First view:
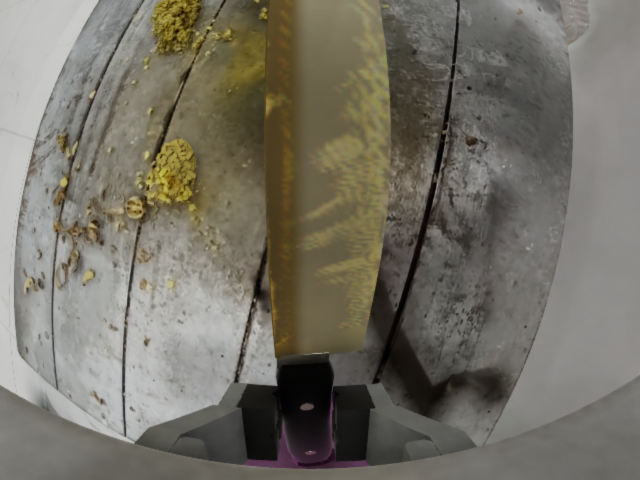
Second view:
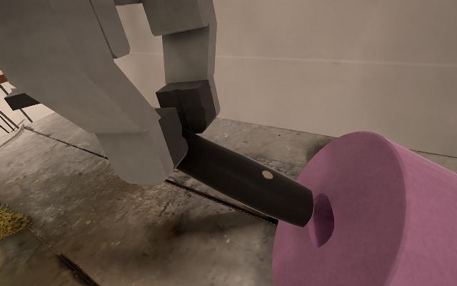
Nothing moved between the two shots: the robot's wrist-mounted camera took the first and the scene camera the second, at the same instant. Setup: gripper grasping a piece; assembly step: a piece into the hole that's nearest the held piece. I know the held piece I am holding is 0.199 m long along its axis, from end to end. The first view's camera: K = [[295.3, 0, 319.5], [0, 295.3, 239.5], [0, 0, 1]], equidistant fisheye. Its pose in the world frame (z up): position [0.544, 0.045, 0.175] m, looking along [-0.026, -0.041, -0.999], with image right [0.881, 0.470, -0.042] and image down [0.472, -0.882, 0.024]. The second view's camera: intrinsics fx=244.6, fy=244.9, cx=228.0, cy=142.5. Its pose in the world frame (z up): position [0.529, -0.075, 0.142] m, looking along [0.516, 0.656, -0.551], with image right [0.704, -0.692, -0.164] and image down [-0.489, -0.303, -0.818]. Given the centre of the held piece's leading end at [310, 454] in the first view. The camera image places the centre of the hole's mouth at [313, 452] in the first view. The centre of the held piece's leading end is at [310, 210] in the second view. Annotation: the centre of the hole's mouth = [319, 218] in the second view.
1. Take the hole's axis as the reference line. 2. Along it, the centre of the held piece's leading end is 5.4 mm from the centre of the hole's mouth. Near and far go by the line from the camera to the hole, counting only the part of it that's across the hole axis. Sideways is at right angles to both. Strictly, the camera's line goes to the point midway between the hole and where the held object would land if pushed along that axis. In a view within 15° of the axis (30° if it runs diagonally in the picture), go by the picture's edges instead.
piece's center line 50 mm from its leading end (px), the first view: [308, 405]
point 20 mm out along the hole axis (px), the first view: [307, 441]
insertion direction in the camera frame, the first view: [0.12, 0.82, 0.56]
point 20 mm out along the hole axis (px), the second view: [270, 196]
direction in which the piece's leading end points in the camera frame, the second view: [0.90, 0.44, -0.06]
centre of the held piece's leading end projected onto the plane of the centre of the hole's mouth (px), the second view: [323, 216]
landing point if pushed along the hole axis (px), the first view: [312, 457]
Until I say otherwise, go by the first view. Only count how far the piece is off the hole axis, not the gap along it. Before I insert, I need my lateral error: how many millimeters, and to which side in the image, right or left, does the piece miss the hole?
1.7 mm, left
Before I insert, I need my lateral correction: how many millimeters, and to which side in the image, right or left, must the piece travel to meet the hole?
1.7 mm, right
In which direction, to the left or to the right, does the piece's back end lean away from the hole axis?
right
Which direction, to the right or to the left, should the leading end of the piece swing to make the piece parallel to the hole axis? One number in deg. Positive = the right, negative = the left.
9
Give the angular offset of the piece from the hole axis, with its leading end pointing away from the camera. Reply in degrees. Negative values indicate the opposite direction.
0
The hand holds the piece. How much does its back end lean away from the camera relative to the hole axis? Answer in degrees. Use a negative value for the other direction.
0
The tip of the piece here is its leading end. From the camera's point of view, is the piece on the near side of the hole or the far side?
The near side.
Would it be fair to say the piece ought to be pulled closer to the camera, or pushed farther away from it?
pushed
